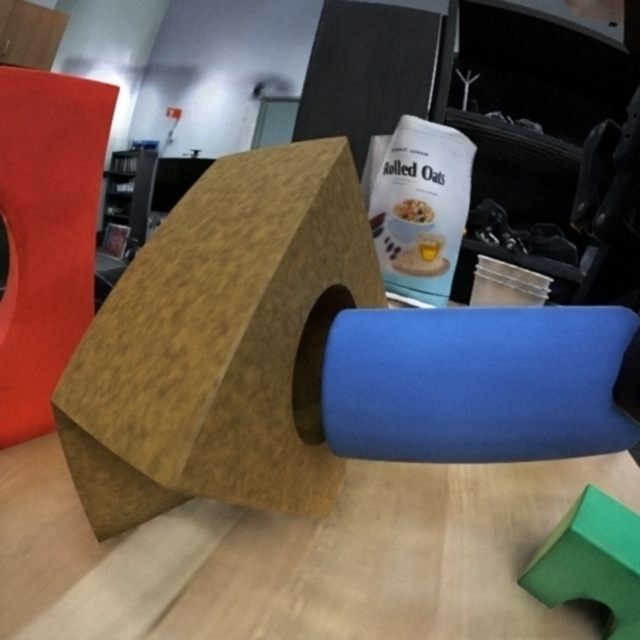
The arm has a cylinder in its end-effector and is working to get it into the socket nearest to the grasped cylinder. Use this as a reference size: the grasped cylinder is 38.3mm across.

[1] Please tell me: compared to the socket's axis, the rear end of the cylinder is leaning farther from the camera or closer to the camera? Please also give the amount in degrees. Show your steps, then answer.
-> If it were straight, the cylinder would be seen about 71° from end-on
It's seen about 76° from end-on
Its rear end leans 76 - 71 = 5° farther from the camera, so its leading end points closer to the camera
Answer: 5° farther
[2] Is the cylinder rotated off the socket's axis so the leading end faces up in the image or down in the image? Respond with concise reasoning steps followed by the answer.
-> Leading end at [342, 383]
50 mm back along its center line: [535, 383]
If it were straight, that would be at [537, 413]
The difference has a component of 29.5 px up in the image
At about 4.13 px/mm, that's 29.5 / 4.13 = 7.1 mm
Its rear end leans asin(7.1 / 50) = 8° that way, so its leading end points down in the image
Answer: down
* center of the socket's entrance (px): [332, 366]
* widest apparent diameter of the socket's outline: 165 px
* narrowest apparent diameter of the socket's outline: 62 px
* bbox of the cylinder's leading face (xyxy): [319, 309, 357, 456]
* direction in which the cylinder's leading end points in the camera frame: [-0.95, 0.01, 0.31]
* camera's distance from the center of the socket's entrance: 8.8 cm
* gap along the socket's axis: 3.8 mm
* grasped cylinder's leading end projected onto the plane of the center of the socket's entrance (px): [329, 381]
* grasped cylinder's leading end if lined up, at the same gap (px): [345, 368]
